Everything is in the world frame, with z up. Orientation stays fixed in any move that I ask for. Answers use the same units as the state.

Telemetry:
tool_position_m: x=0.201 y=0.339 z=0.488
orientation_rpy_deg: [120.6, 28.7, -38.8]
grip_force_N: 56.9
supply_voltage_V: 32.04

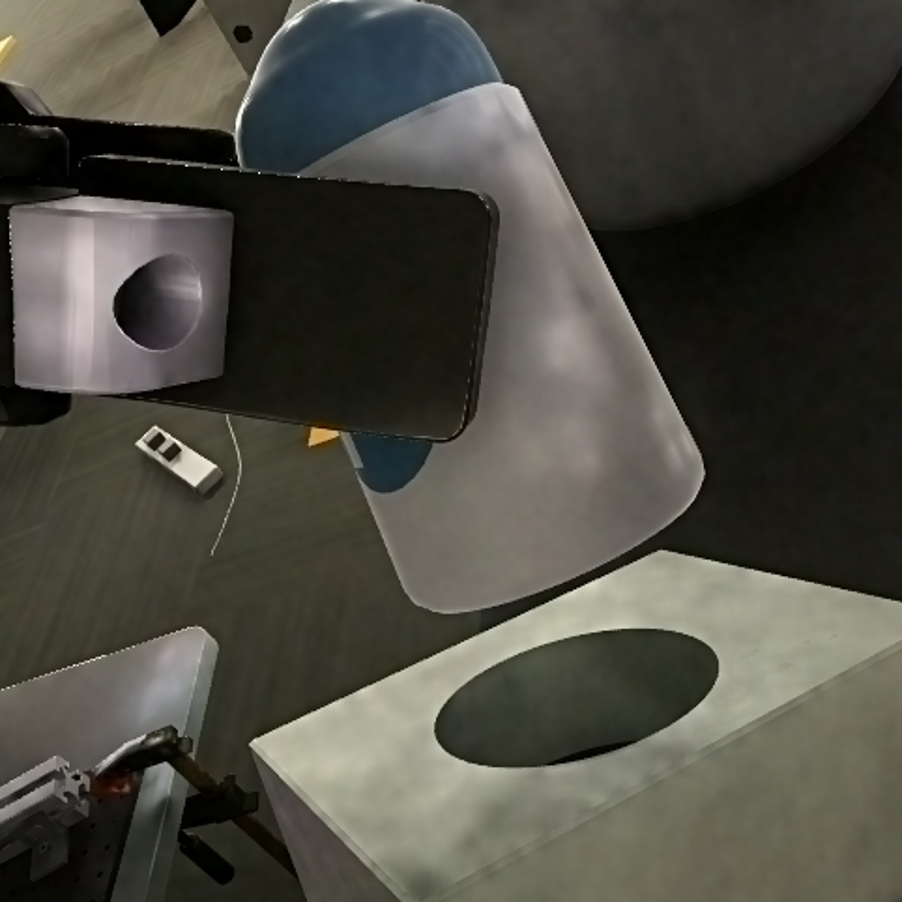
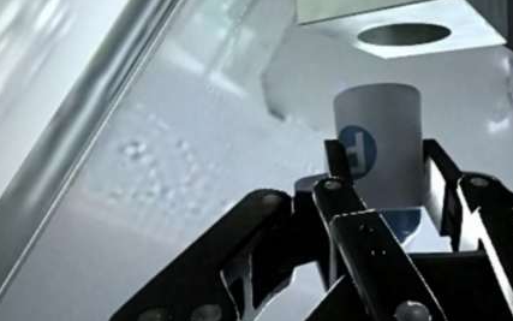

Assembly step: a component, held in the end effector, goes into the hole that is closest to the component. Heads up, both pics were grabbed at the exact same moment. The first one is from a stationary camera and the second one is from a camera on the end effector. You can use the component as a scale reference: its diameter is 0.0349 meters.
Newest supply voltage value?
32.04 V
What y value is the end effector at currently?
0.339
